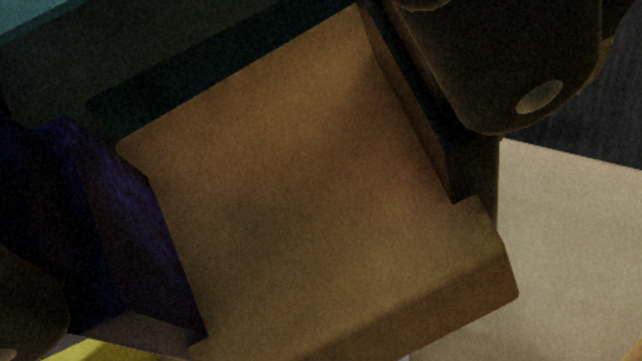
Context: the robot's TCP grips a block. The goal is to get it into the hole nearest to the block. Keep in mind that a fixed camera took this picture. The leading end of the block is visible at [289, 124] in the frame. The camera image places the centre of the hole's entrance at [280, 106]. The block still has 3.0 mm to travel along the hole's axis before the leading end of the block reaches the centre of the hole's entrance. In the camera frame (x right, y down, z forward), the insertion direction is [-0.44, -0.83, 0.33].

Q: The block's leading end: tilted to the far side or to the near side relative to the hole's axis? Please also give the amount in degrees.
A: near side, 2°

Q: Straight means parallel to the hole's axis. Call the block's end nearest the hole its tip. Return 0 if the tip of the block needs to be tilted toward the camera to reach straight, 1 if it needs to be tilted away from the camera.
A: 1

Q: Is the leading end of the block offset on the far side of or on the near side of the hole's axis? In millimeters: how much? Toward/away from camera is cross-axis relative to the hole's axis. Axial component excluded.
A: far side, 0.7 mm

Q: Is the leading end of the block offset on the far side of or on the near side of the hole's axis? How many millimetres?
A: far side, 0.7 mm

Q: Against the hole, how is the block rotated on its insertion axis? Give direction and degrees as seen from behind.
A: Anticlockwise 7°

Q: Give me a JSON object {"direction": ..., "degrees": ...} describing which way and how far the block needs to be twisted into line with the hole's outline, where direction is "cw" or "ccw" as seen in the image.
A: {"direction": "cw", "degrees": 7}

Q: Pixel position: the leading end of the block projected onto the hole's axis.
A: [288, 122]

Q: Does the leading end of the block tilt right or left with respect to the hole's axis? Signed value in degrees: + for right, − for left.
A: 1

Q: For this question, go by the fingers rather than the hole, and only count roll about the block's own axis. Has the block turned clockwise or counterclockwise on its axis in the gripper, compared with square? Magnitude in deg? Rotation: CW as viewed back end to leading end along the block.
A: counterclockwise, 6°

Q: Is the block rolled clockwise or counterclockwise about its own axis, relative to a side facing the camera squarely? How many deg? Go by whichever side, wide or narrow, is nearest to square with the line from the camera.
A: counterclockwise, 11°

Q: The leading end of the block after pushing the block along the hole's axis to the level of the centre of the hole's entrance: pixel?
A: [281, 109]

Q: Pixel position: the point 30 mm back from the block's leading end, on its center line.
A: [370, 299]
